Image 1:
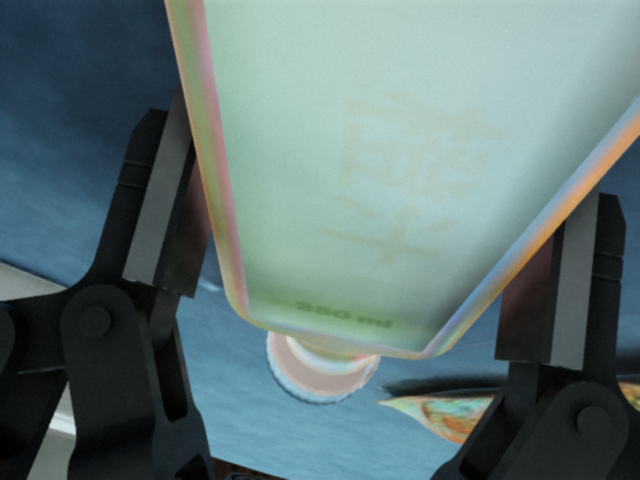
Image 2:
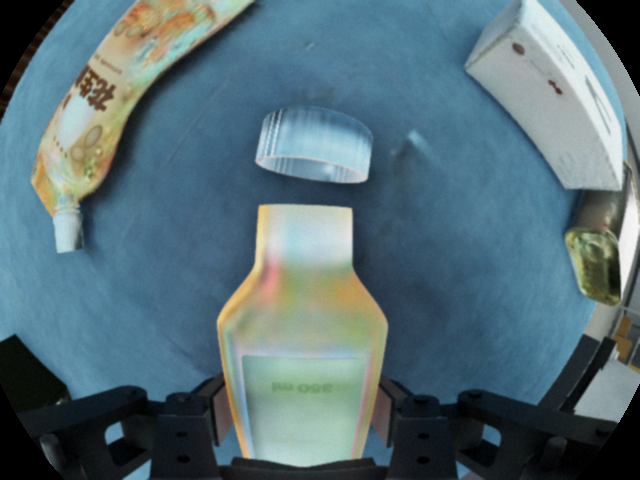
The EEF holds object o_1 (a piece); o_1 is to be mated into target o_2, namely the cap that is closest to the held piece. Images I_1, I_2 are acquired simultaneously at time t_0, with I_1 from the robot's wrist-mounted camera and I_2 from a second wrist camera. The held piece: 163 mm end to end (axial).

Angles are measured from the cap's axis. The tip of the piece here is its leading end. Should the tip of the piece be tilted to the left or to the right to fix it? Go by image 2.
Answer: The tip should be tilted to the right.
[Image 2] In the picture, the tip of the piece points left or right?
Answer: left
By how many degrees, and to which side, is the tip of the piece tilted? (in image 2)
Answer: 7° to the left
